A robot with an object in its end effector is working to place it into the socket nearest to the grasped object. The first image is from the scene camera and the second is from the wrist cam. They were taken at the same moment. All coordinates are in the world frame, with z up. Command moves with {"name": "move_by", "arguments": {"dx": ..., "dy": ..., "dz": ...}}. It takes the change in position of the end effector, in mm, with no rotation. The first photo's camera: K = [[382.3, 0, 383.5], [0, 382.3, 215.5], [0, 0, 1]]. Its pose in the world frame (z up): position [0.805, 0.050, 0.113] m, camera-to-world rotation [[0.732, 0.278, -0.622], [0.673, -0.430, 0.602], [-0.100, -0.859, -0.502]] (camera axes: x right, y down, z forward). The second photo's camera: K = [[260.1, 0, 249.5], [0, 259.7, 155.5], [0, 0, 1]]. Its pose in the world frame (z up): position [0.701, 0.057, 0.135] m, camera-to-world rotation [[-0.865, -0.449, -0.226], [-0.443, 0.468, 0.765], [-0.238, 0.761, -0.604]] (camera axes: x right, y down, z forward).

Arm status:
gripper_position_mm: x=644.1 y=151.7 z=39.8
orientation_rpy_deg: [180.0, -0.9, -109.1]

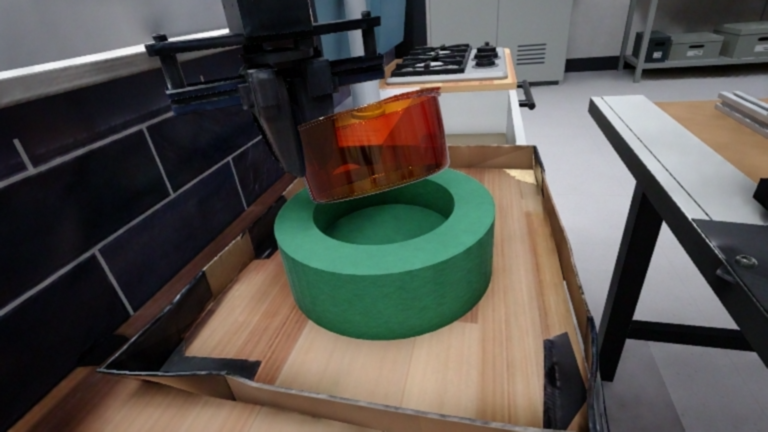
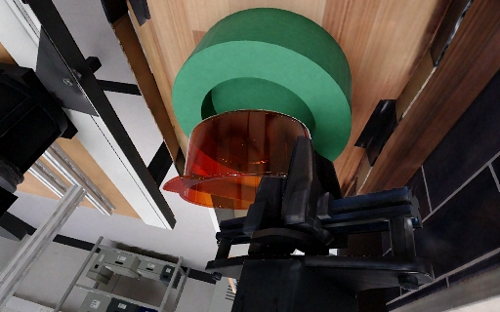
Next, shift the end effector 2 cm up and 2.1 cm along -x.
{"name": "move_by", "arguments": {"dx": -21.0, "dy": 0.0, "dz": 20.0}}
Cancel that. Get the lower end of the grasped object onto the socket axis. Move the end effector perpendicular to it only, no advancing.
{"name": "move_by", "arguments": {"dx": -2.2, "dy": 1.7, "dz": 0.0}}
